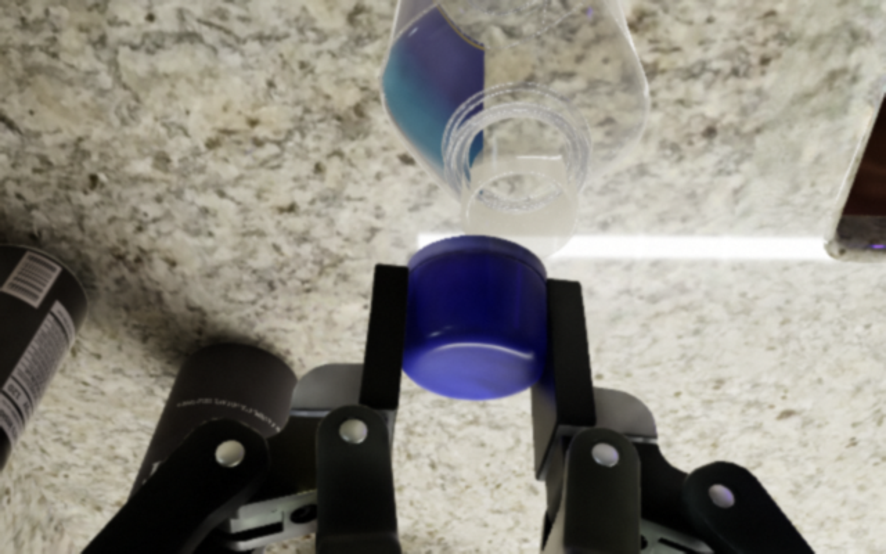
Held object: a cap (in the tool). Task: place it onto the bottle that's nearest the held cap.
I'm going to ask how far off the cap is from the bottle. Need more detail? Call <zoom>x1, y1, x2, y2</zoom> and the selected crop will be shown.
<zoom>290, 150, 630, 490</zoom>
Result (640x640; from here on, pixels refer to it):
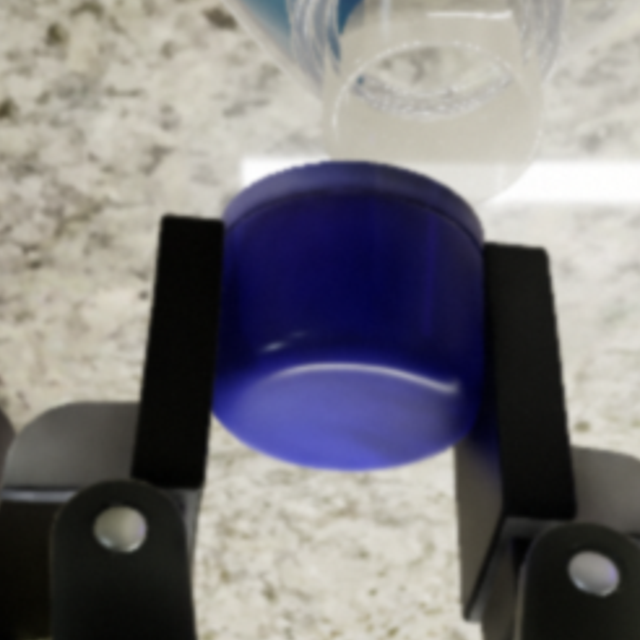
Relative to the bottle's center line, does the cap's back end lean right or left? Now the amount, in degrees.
Left, 1 degree
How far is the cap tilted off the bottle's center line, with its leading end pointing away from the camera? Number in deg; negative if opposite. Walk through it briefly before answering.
If it were straight, the cap would be seen about 41° from end-on
It's seen about 55° from end-on
Its back end leans 55 - 41 = 14° away from the camera, so its leading end points toward the camera
Answer: -14
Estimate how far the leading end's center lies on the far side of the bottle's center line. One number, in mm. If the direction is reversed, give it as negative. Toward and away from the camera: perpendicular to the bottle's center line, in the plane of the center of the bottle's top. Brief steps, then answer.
Leading end at (350, 240), bottle at (433, 127)
Gap along the axis ≈ 6.4 mm
Pushed straight on, it lands at (351, 205)
Its miss has a component of 76.8 px away from the camera
Scale that way ≈ 6.84 px/mm
Offset = 76.8 / 6.84 = 11.2 mm
Answer: 11.2
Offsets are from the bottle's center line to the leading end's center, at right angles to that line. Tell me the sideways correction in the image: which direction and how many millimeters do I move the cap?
Right, 9.6 mm
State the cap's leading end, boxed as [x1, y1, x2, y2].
[216, 158, 483, 311]
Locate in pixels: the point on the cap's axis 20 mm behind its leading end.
(345, 393)
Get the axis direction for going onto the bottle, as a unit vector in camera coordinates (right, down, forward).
[0.04, -0.65, 0.76]
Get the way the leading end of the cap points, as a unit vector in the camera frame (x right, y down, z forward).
[0.05, -0.82, 0.57]
